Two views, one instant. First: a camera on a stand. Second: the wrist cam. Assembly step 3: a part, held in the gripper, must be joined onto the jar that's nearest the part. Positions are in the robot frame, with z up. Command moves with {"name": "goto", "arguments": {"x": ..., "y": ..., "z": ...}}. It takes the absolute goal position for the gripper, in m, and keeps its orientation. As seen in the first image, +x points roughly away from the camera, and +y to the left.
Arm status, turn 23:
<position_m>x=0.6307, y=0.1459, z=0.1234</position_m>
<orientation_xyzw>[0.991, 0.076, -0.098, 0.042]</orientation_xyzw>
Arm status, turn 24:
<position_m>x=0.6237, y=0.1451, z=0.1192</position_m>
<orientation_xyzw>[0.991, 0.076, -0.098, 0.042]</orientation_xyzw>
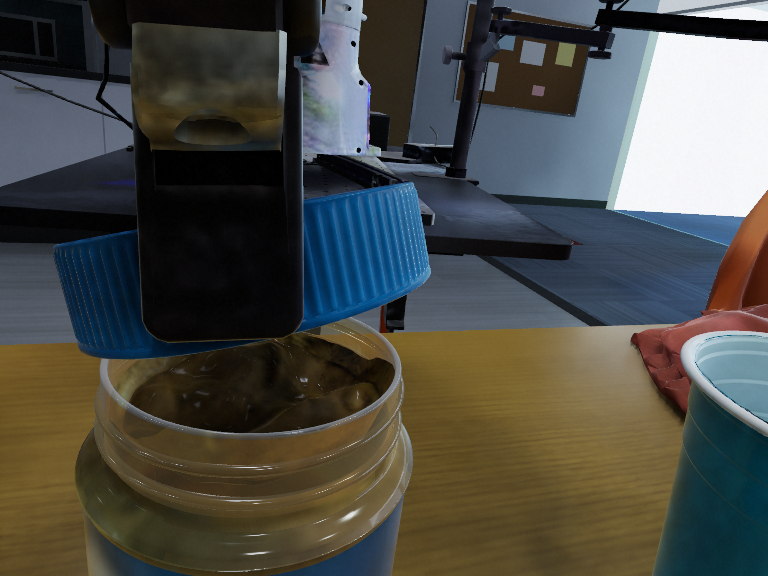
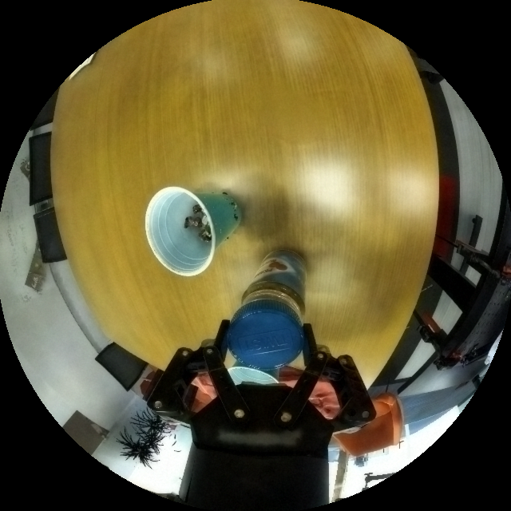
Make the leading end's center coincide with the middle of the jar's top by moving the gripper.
{"name": "goto", "arguments": {"x": 0.6231, "y": 0.1456, "z": 0.1069}}

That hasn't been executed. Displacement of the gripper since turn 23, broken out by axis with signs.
x=-0.0070, y=-0.0008, z=-0.0042
